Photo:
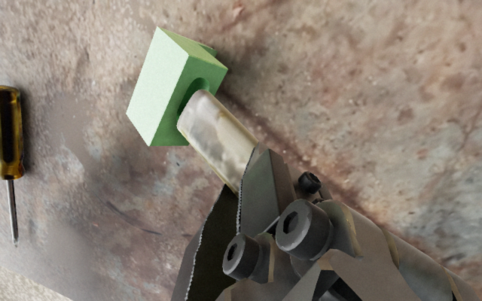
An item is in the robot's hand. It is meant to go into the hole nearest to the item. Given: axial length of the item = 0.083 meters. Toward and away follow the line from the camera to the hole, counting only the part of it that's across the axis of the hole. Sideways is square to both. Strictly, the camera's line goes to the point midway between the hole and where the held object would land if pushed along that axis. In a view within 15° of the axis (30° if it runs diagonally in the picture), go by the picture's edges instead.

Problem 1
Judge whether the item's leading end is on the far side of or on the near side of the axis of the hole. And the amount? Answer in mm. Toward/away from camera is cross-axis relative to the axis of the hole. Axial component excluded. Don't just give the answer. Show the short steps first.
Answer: Leading end at (191, 109), hole at (192, 102)
Gap along the axis ≈ 2.5 mm
Pushed straight in, it lands at (188, 106)
Its miss has a component of 0.2 px to the far side
Scale that way ≈ 1.5 px/mm
Offset = 0.2 / 1.5 = 0.1 mm
Final answer: 0.1 mm to the far side
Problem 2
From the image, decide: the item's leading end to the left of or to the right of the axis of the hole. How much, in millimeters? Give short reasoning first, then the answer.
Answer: Leading end at (191, 109), hole at (192, 102)
Gap along the axis ≈ 2.5 mm
Pushed straight in, it lands at (188, 106)
Its miss has a component of 5.9 px left
Scale that way ≈ 2.09 px/mm
Offset = 5.9 / 2.09 = 2.8 mm
Final answer: 2.8 mm left
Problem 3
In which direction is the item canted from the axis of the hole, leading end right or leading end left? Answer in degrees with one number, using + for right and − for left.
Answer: -1
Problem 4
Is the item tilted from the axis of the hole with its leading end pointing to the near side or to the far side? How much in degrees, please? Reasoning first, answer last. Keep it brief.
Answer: Leading end at (191, 109)
30 mm back along its center line: (231, 152)
If it were straight, that would be at (228, 149)
The difference has a component of 4.4 px to the far side
At about 1.16 px/mm, that's 4.4 / 1.16 = 3.8 mm
Its back end leans asin(3.8 / 30) = 7° that way, so its leading end points to the near side
Final answer: 7° to the near side
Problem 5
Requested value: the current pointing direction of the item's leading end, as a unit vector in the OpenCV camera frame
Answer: [-0.65, -0.67, 0.35]
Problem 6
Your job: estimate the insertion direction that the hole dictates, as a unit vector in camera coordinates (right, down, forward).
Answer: [-0.61, -0.64, 0.46]
